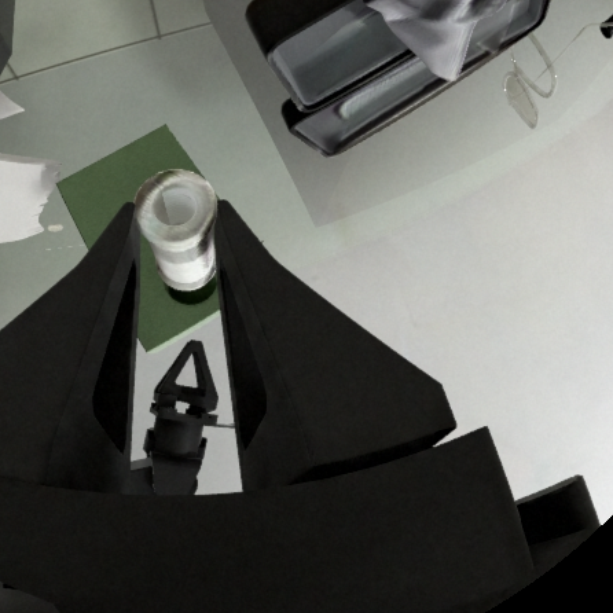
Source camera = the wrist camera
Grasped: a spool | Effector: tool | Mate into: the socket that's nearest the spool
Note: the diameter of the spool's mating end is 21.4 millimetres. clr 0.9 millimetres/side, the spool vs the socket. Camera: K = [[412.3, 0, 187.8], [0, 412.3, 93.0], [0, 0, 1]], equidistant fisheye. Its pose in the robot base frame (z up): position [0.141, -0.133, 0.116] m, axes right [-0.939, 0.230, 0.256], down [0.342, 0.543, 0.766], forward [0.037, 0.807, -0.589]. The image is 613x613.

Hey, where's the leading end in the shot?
(186, 262)

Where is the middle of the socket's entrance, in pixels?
(190, 278)

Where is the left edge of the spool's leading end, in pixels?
(156, 262)

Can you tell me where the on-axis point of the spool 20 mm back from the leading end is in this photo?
(182, 244)

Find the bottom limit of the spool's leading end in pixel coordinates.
(186, 291)

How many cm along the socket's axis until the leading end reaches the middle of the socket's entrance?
Hard to tell when looking along the axis: roughly 2.10 to 4.00 cm. A look from the side would help.

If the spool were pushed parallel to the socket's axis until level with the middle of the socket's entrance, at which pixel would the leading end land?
(191, 279)

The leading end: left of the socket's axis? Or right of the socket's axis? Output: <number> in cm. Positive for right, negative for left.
0.05

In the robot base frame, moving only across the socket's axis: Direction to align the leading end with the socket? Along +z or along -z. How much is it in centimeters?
0.03 cm -z

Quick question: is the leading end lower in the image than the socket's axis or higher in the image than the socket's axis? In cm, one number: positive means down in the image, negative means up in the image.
0.01

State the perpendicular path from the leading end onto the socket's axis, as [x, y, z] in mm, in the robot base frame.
[0.4, -0.1, -0.3]

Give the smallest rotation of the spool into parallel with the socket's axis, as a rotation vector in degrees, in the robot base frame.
[-4, 1, 0]

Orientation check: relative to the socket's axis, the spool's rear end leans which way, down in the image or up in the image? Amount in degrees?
4 deg up

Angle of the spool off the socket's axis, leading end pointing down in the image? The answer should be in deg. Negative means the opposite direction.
4

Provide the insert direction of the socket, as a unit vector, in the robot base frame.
[0.18, 0.98, 0.00]
